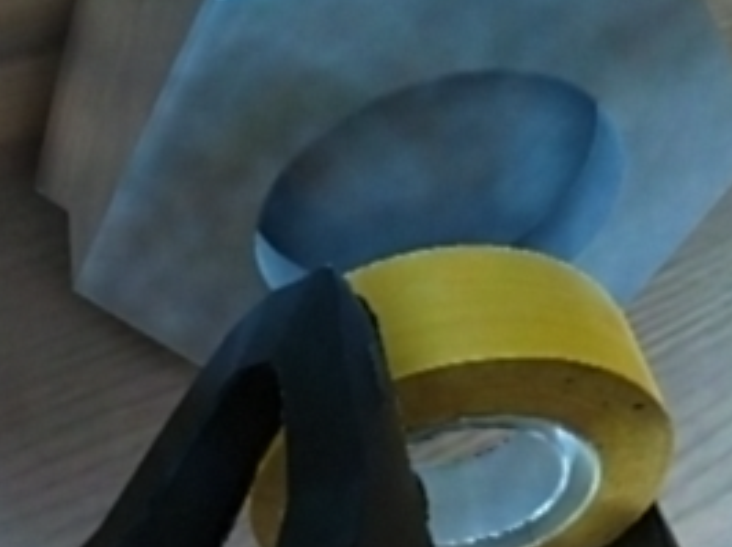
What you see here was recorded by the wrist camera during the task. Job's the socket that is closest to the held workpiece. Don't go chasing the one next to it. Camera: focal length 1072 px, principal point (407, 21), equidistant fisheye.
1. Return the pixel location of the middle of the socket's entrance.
(446, 217)

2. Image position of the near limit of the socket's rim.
(403, 85)

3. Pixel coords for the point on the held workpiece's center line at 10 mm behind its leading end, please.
(453, 446)

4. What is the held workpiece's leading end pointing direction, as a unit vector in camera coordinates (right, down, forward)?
[-0.16, -0.49, 0.86]

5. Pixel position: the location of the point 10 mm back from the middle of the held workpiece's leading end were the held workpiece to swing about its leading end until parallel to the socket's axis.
(460, 451)

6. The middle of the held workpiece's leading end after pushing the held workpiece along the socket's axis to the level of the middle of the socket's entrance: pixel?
(386, 232)

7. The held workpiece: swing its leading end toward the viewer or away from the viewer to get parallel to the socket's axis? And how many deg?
10 degrees toward

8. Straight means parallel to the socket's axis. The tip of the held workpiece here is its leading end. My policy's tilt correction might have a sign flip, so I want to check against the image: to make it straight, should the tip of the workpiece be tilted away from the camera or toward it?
The tip should be tilted toward the camera.

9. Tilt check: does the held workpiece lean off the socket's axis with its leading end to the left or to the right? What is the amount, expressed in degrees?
3 degrees right
